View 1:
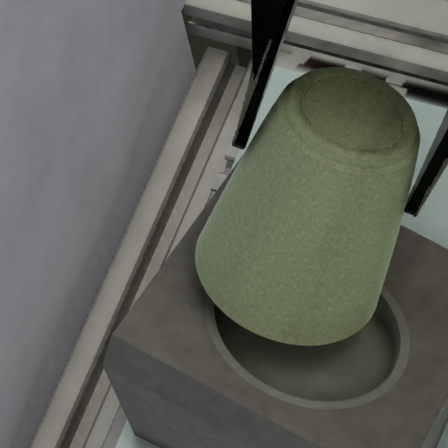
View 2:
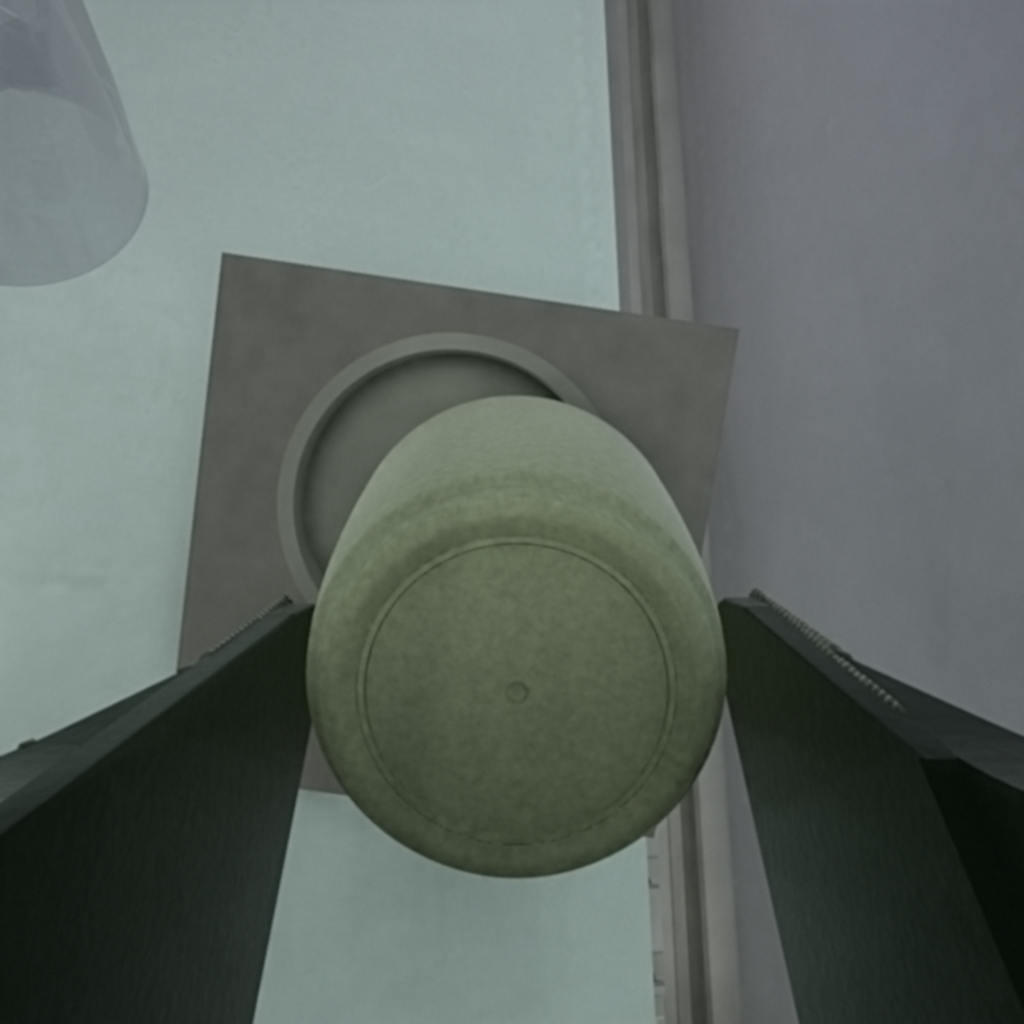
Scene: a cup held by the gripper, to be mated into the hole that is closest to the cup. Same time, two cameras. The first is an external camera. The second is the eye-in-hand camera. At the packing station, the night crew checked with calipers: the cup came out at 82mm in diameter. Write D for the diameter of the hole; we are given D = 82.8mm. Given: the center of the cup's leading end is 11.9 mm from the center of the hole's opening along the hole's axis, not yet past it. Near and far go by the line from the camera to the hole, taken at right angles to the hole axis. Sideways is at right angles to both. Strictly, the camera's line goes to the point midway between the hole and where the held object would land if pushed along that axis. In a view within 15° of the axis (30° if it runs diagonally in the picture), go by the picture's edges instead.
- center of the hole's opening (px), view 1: [307, 323]
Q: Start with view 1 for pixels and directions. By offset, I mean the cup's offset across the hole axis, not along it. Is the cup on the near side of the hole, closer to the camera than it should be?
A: No
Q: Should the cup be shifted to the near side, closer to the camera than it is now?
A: Yes
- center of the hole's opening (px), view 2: [451, 509]
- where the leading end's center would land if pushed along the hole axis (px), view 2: [514, 555]
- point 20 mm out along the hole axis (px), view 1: [320, 294]
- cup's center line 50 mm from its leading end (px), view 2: [515, 610]
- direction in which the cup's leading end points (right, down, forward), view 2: [0.00, -0.12, 0.99]
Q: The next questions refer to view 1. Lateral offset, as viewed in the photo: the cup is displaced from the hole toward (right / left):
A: Left
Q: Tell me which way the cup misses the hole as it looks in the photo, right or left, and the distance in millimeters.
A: Left, 17 millimeters
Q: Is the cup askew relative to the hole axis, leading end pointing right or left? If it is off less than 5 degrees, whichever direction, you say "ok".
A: ok
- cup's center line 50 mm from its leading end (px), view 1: [320, 192]
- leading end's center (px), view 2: [514, 562]
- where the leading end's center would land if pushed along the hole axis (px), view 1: [279, 290]
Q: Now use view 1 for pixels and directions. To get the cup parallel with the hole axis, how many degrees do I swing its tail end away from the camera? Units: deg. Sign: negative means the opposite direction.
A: -2
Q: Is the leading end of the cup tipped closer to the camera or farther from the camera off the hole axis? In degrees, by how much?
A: closer, 2 degrees
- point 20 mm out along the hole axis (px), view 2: [445, 517]
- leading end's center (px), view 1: [286, 272]
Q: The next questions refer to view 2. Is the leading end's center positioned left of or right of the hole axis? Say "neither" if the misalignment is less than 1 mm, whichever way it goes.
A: right
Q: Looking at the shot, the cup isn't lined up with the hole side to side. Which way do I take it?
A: Left
